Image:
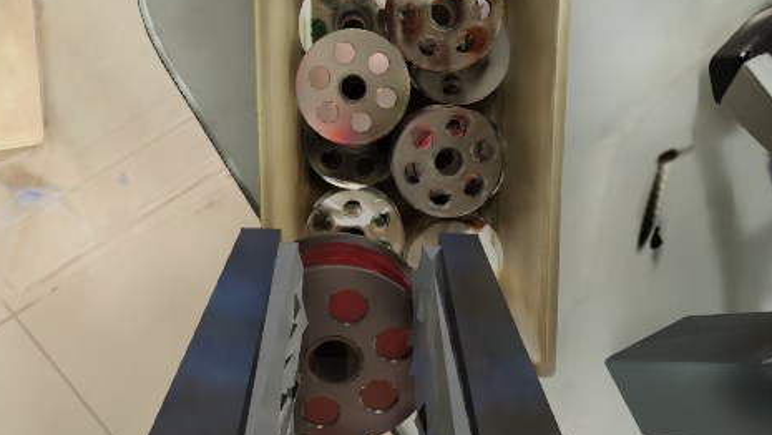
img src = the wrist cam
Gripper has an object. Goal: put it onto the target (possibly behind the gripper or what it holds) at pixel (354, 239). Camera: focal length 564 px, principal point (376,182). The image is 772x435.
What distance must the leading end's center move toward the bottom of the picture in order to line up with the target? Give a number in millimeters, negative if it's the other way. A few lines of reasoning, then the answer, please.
Leading end at (336,315), target at (354,239)
Gap along the axis ≈ 62.4 mm
Pushed straight on, it lands at (345,217)
Its miss has a component of 22.6 px toward the top of the picture
Scale that way ≈ 3.81 px/mm
Offset = 22.6 / 3.81 = 5.9 mm
So: 5.9
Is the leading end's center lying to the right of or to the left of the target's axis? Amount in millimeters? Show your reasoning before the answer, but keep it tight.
Leading end at (336,315), target at (354,239)
Gap along the axis ≈ 62.4 mm
Pushed straight on, it lands at (345,217)
Its miss has a component of 8.7 px to the left
Scale that way ≈ 3.93 px/mm
Offset = 8.7 / 3.93 = 2.2 mm
So: Left, 2.2 mm
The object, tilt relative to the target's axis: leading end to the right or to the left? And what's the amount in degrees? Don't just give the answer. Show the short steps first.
Leading end at (336,315)
10 mm back along its center line: (334,356)
If it were straight, that would be at (333,347)
The difference has a component of 0.1 px to the right
At about 7.84 px/mm, that's 0.1 / 7.84 = 0.0 mm
Its back end leans asin(0.0 / 10) = 0° that way
So: 0°
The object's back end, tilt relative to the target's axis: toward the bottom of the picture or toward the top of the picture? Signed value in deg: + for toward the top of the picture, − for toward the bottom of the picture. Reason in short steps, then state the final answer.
Leading end at (336,315)
10 mm back along its center line: (334,356)
If it were straight, that would be at (333,347)
The difference has a component of 10.1 px toward the bottom of the picture
At about 7.32 px/mm, that's 10.1 / 7.32 = 1.4 mm
Its back end leans asin(1.4 / 10) = 8° that way, so its leading end points toward the top of the picture
So: -8
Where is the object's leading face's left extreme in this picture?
(244,316)
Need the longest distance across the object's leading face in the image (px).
183 px
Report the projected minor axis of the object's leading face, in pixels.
160 px
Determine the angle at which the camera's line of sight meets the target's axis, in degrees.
15°
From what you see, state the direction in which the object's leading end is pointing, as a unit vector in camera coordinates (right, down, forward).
[-0.04, -0.30, 0.95]
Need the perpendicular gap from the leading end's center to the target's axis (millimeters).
6.3 mm
